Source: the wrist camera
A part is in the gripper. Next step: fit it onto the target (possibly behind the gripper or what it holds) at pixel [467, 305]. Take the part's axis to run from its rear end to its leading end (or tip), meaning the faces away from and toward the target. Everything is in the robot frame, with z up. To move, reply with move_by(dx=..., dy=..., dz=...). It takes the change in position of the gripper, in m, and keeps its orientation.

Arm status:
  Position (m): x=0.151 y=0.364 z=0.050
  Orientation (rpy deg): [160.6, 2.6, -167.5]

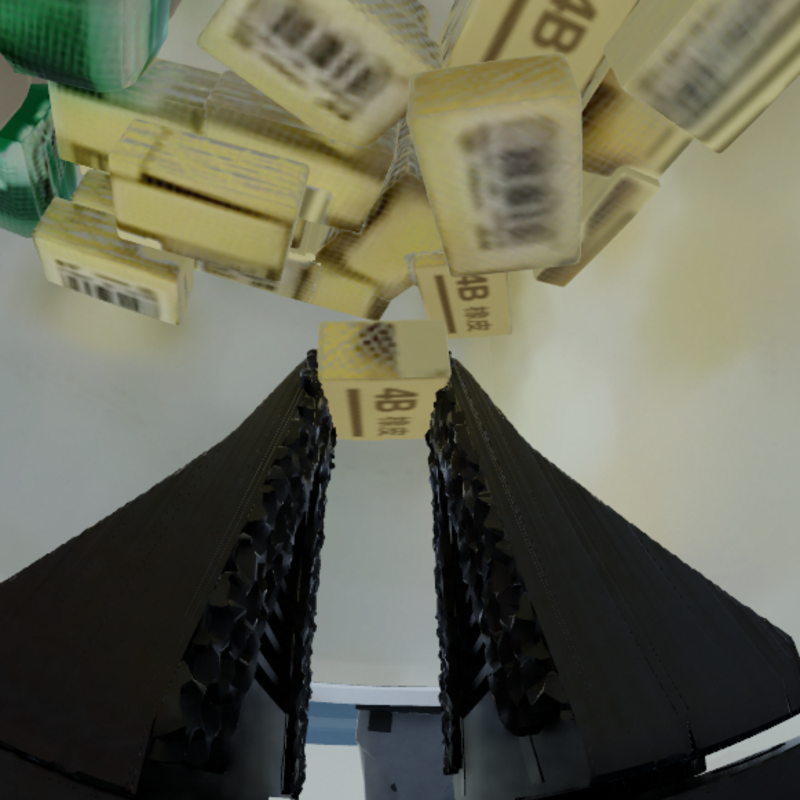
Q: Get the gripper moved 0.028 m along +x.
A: move_by(dx=0.028, dy=0.000, dz=0.000)
